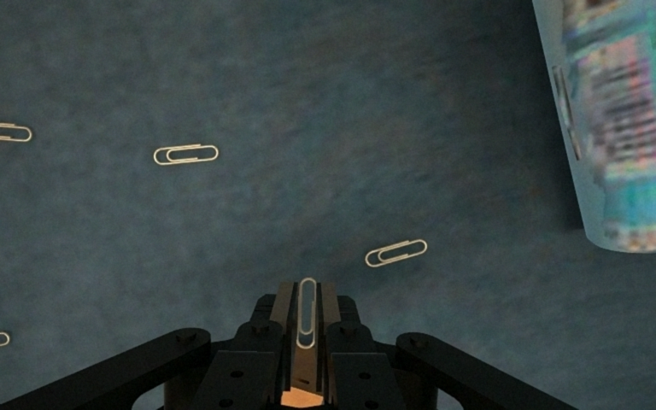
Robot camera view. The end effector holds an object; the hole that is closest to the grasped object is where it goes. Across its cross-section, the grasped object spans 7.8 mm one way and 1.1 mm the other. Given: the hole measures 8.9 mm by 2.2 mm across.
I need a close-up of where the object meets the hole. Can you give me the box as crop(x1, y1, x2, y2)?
crop(240, 220, 430, 410)
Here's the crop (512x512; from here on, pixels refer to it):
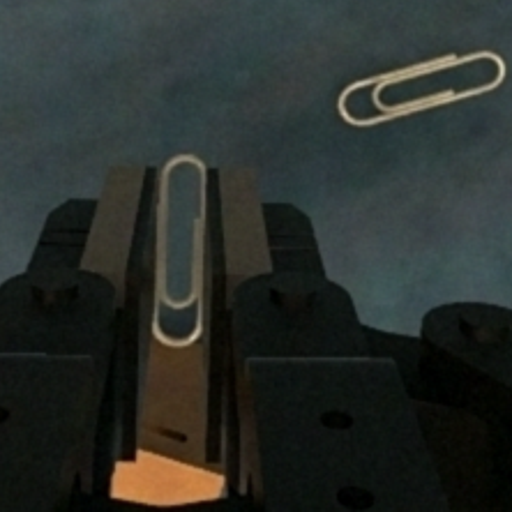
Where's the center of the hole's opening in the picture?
[159, 430]
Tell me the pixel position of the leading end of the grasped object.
[176, 346]
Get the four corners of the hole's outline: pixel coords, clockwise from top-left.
[131, 417], [187, 435], [186, 443], [130, 425]
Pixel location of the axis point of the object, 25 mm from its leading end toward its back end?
[181, 180]
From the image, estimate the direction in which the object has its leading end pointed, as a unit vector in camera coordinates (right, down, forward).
[-0.04, 0.98, 0.17]
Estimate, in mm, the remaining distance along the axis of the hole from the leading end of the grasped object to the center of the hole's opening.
16.1 mm
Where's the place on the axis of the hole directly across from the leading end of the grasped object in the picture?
[192, 333]
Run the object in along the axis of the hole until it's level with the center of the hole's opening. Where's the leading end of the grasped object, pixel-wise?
[143, 446]
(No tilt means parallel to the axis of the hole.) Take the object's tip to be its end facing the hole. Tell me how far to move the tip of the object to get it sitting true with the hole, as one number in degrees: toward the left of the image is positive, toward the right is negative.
16°
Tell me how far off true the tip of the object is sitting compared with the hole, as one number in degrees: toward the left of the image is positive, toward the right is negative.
-16°
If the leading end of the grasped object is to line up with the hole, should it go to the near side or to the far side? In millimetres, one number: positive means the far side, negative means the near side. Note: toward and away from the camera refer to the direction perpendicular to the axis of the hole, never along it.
5.3
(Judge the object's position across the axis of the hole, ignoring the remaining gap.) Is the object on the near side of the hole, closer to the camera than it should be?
Yes
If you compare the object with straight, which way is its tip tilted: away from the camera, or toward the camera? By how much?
Away from the camera, 3 degrees
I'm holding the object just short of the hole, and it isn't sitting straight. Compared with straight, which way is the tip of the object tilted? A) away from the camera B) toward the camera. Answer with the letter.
A
